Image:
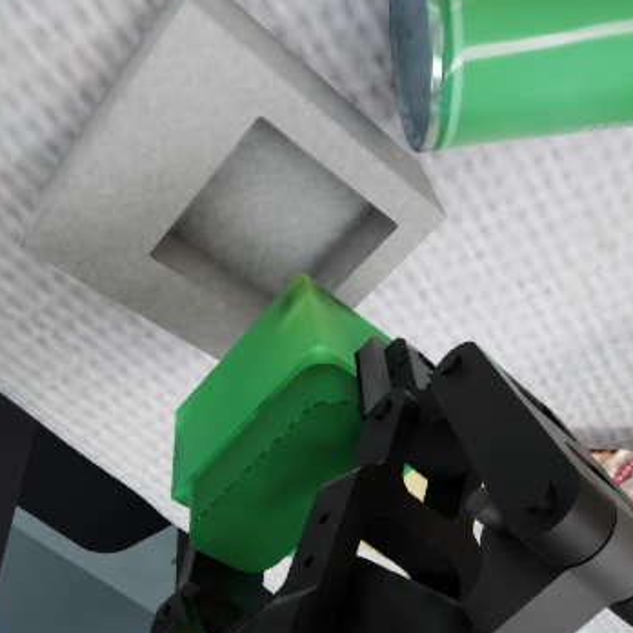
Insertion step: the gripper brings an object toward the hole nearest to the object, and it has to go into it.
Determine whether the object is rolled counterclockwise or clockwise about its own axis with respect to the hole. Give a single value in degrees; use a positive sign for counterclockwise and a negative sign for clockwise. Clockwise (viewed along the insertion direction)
-1
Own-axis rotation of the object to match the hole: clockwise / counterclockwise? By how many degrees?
Counterclockwise, 1°
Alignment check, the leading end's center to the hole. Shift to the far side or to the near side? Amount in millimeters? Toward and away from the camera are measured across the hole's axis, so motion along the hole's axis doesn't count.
Near side, 26 mm
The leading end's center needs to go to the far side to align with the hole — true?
No
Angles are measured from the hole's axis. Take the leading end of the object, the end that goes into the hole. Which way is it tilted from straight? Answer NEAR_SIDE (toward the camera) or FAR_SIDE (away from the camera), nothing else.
FAR_SIDE
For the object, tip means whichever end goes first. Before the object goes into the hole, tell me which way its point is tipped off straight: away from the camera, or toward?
Away
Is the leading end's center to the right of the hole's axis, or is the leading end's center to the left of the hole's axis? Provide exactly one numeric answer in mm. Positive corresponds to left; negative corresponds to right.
-4
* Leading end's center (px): (311, 395)
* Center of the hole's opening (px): (274, 240)
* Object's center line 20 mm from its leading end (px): (318, 434)
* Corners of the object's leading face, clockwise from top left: (301, 271), (445, 379), (318, 496), (174, 412)
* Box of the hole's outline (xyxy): [148, 114, 399, 341]
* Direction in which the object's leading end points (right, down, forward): [-0.11, -0.57, 0.82]
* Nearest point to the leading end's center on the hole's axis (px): (287, 332)
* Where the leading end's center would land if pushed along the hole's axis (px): (295, 299)
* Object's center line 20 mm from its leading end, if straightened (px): (318, 439)
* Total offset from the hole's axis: 26 mm
